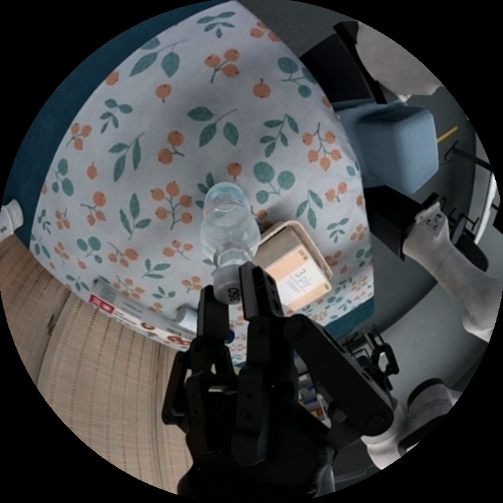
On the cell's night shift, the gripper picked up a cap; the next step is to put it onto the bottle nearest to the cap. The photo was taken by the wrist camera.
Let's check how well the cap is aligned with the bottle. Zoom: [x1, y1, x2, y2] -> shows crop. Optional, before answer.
[180, 220, 280, 320]
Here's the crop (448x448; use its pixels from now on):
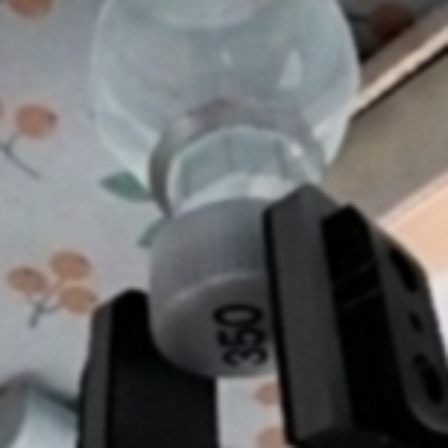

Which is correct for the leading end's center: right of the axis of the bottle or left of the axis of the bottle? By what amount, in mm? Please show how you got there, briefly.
Leading end at (240, 258), bottle at (246, 228)
Gap along the axis ≈ 6.4 mm
Pushed straight on, it lands at (236, 231)
Its miss has a component of 10.6 px left
Scale that way ≈ 6.0 px/mm
Offset = 10.6 / 6.0 = 1.8 mm
So: Left, 1.8 mm

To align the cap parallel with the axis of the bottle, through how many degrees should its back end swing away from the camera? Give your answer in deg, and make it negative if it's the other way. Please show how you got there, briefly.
Leading end at (240, 258)
10 mm back along its center line: (247, 309)
If it were straight, that would be at (246, 304)
The difference has a component of 6.0 px farther from the camera
At about 4.35 px/mm, that's 6.0 / 4.35 = 1.4 mm
Its back end leans asin(1.4 / 10) = 8° that way, so its leading end points closer to the camera
So: -8

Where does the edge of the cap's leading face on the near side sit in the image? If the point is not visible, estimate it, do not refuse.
(230, 197)

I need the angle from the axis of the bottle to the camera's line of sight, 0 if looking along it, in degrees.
43 deg

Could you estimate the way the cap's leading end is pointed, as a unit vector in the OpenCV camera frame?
[-0.17, -0.69, 0.70]

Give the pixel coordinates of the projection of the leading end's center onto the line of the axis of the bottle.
(250, 255)

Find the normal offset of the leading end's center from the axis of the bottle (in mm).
1.8 mm
